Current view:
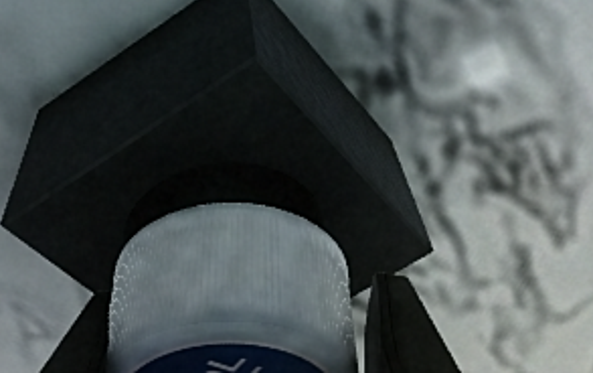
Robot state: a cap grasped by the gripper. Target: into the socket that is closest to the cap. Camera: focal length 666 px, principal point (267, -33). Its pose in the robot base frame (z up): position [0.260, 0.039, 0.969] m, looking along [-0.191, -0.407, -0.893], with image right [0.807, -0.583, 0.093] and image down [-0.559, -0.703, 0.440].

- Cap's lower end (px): (232, 279)
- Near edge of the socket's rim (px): (221, 162)
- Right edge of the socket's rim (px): (325, 232)
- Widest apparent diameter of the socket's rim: 203 px
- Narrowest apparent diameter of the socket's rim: 145 px
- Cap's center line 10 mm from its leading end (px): (230, 356)
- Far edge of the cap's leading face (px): (235, 344)
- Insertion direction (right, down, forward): [-0.09, -0.44, 0.89]
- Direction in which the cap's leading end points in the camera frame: [-0.02, -0.52, 0.86]
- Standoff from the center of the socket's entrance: 14.1 mm
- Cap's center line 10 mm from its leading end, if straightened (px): (236, 351)
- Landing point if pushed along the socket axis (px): (227, 199)

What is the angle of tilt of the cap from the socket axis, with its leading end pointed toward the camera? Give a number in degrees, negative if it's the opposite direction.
4.8

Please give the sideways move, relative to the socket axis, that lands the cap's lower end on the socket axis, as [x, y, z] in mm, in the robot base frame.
[-5.5, -6.6, 0.0]

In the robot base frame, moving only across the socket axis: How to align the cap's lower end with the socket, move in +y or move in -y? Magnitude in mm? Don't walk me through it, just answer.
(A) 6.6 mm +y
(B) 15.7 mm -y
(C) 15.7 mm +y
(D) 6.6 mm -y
D

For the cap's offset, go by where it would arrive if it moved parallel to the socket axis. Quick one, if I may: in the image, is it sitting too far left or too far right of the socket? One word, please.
right

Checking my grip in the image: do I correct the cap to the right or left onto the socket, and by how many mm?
Left, 0.7 mm

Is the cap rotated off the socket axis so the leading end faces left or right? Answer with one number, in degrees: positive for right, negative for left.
4.1

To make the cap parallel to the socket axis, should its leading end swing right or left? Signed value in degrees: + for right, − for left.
-4.1

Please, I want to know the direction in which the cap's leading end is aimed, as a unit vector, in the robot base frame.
[0.11, 0.03, -0.99]

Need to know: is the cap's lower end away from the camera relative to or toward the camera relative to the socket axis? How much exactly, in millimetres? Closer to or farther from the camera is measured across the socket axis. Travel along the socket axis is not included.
Toward, 8.6 mm

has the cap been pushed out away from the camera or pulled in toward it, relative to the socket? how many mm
pulled in toward the camera, 8.6 mm

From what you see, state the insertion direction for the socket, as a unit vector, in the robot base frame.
[0.00, 0.00, -1.00]
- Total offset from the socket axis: 8.7 mm
